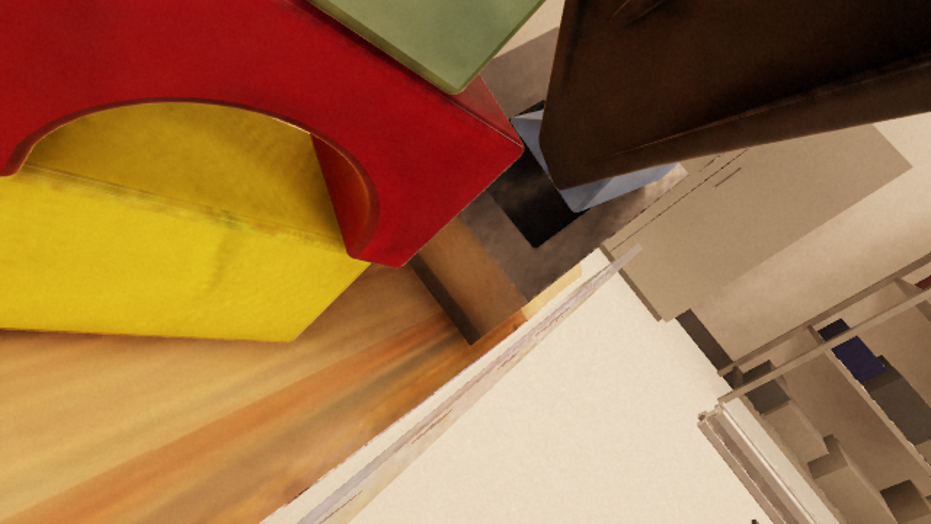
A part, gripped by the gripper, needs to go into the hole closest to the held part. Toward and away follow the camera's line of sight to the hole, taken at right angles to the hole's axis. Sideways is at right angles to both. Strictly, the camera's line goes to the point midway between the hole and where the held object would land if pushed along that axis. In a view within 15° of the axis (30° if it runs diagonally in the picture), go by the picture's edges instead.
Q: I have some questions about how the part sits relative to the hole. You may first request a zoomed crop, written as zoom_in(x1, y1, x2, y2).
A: zoom_in(350, 0, 720, 370)
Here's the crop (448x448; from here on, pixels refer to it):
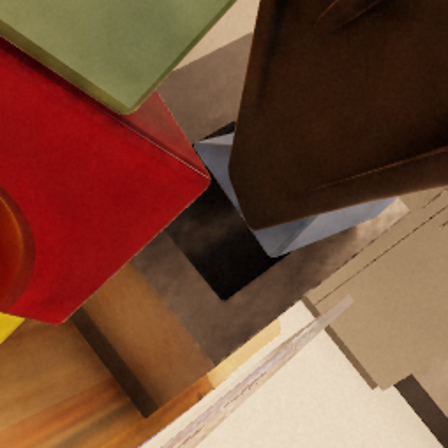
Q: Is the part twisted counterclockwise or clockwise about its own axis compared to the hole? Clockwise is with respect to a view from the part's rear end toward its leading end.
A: clockwise
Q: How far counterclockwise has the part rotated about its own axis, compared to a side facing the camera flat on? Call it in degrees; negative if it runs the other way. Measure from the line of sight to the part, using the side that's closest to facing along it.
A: -24.3
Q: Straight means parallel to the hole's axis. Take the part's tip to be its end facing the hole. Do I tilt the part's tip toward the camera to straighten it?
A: No.
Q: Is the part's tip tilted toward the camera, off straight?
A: Yes.
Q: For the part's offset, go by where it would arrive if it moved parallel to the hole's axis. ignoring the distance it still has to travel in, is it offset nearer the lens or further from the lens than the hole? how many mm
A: further from the lens, 9.9 mm
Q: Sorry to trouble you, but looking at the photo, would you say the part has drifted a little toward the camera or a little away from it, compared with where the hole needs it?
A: away
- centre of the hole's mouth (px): [229, 205]
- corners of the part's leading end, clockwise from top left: [190, 146], [296, 119], [373, 220], [270, 262]
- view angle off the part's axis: 50.5°
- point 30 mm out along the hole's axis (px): [303, 106]
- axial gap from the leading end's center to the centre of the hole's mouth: 3.1 mm
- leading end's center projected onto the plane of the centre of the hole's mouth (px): [277, 192]
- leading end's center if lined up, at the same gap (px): [235, 197]
